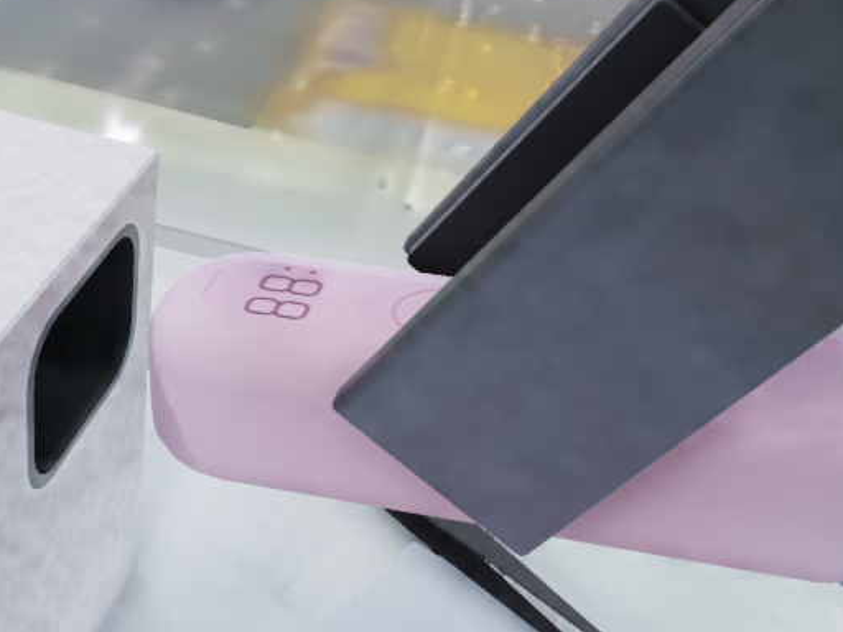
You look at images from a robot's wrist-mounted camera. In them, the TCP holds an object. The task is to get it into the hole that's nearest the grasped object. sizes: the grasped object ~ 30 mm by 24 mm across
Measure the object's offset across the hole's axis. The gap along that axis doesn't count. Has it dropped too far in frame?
No
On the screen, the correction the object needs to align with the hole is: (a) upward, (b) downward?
(b) downward
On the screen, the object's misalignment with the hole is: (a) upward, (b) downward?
(a) upward
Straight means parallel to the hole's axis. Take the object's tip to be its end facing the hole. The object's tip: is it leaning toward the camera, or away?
away
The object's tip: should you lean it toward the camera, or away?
toward
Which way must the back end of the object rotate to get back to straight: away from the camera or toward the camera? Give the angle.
Away from the camera, 5°
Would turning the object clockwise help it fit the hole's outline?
No.
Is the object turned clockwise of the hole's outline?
Yes.
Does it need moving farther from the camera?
No.
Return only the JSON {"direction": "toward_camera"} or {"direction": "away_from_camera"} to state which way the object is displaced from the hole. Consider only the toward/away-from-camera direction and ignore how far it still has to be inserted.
{"direction": "away_from_camera"}
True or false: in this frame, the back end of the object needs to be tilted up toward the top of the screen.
False
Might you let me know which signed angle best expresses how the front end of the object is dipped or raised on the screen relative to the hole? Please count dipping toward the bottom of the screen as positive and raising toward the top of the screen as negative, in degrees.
+6°
